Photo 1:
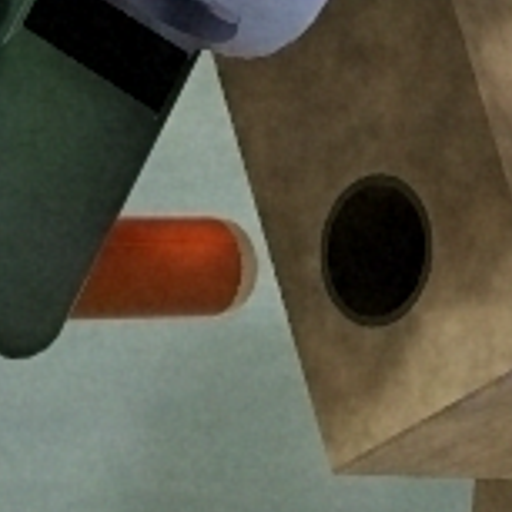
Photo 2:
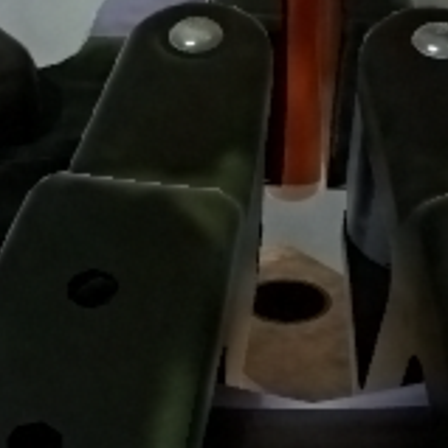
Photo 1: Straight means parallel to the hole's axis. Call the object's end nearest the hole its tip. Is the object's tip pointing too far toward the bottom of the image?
No
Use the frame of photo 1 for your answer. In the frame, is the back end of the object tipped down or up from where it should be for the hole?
down
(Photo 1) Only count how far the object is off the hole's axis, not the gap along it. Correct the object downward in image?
No
